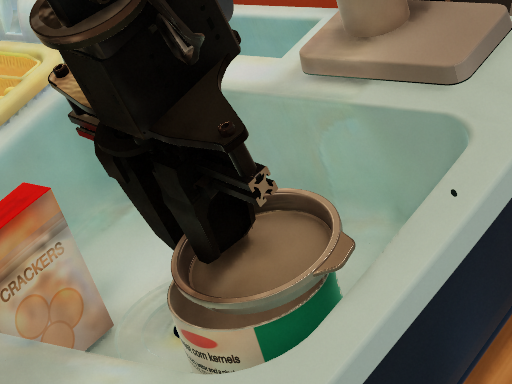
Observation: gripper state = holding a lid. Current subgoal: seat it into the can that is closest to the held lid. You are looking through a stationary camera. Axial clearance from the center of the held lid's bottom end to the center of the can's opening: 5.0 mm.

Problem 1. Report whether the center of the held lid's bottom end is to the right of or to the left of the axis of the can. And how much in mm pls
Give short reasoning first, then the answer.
Lower end at (262, 262), can at (248, 277)
Gap along the axis ≈ 5.0 mm
Pushed straight in, it lands at (265, 273)
Its miss has a component of 17.6 px to the right
Scale that way ≈ 2.84 px/mm
Offset = 17.6 / 2.84 = 6.2 mm
Answer: 6.2 mm right

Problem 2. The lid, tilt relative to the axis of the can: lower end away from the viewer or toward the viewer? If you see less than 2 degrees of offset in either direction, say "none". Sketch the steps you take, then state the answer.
If it were straight, the lid would be seen about 57° from end-on
It's seen about 54° from end-on
Its back end leans 57 - 54 = 3° toward the viewer, so its lower end points away from the viewer
Answer: away

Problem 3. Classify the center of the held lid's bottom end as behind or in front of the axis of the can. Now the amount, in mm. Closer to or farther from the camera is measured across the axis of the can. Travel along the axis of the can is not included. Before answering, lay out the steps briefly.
Lower end at (262, 262), can at (248, 277)
Gap along the axis ≈ 5.0 mm
Pushed straight in, it lands at (265, 273)
Its miss has a component of 2.3 px toward the viewer
Scale that way ≈ 1.57 px/mm
Offset = 2.3 / 1.57 = 1.5 mm
Answer: 1.5 mm in front

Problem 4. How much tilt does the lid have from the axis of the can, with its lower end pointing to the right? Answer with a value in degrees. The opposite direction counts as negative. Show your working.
Lower end at (262, 262)
10 mm back along its center line: (253, 240)
If it were straight, that would be at (254, 239)
The difference has a component of 1.3 px to the left
At about 2.88 px/mm, that's 1.3 / 2.88 = 0.5 mm
Its back end leans asin(0.5 / 10) = 3° that way, so its lower end points to the right
Answer: +3

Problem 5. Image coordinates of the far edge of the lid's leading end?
(247, 220)

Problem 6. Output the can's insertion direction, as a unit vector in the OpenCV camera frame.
[0.26, 0.82, 0.51]
